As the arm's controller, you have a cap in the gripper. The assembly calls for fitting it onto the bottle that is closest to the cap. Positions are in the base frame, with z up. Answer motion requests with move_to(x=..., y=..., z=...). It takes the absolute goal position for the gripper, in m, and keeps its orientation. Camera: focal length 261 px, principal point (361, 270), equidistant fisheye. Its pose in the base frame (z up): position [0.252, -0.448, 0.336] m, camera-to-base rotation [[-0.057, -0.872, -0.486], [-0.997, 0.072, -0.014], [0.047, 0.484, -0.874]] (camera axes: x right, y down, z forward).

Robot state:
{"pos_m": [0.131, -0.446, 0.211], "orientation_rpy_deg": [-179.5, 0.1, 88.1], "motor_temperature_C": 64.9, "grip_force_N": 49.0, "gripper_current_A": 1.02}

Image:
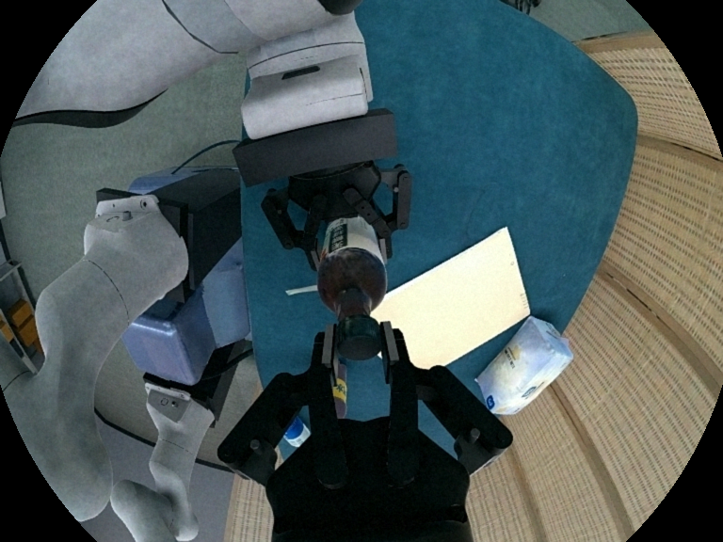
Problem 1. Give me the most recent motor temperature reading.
64.9 C
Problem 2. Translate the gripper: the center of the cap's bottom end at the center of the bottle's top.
move_to(x=0.127, y=-0.443, z=0.196)
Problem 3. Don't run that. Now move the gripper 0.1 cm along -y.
move_to(x=0.131, y=-0.447, z=0.211)
